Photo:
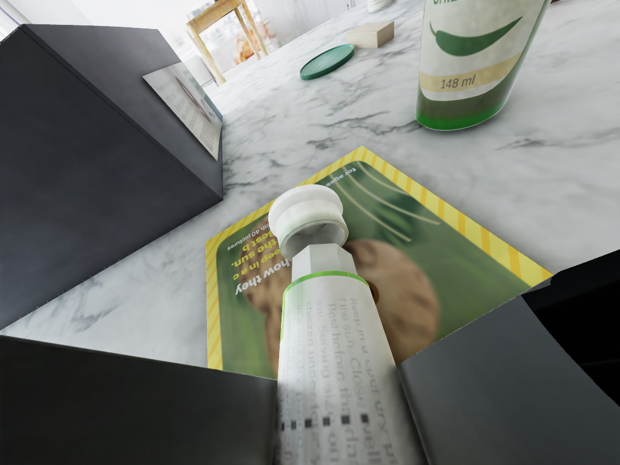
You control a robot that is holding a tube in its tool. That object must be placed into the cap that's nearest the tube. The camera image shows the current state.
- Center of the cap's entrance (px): [315, 243]
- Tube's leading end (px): [321, 263]
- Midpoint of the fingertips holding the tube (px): [336, 395]
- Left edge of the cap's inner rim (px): [285, 253]
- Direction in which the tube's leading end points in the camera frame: [-0.05, -0.66, 0.75]
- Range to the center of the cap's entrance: 7.4 cm
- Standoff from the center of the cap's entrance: 0.82 cm
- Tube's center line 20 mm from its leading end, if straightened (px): [339, 317]
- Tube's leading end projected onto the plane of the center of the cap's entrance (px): [316, 247]
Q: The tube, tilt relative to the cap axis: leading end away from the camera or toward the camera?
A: Away
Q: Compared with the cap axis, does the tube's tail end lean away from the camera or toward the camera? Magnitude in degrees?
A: 13° toward
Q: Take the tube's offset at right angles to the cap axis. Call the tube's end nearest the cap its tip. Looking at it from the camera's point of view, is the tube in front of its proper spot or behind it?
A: behind
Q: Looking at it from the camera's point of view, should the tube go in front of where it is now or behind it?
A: front
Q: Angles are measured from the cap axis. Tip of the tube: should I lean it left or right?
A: Left.
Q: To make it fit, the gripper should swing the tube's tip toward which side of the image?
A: Left
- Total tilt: 16°
